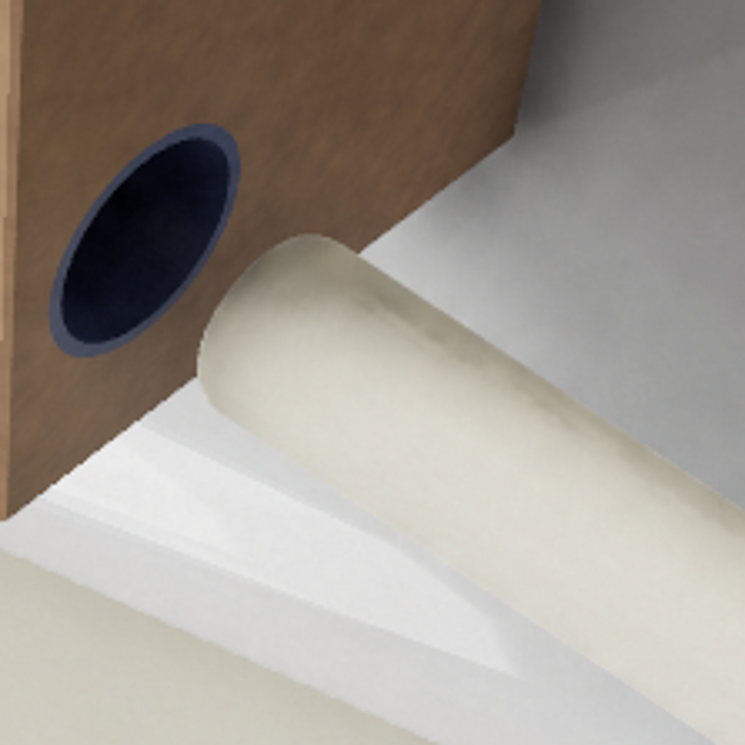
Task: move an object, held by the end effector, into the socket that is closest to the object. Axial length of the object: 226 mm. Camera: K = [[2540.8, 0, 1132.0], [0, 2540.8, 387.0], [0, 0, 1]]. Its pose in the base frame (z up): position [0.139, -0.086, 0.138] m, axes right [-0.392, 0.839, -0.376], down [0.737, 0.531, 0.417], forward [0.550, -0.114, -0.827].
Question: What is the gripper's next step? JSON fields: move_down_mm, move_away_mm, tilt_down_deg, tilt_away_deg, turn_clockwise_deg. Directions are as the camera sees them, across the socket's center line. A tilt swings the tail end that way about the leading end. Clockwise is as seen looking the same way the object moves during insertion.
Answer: {"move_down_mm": 0.1, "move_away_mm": -5.2, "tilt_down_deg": 0, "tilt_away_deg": -5, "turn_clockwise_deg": 0}
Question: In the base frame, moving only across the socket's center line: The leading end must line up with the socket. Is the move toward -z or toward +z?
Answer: +z
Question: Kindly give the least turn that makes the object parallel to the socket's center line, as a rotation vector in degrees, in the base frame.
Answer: [3, 0, 3]
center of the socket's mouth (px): (147, 241)
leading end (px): (247, 305)
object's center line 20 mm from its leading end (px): (489, 466)
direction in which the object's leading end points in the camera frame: [-0.84, -0.55, 0.04]
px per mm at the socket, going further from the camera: 7.0
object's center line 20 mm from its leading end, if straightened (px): (484, 462)
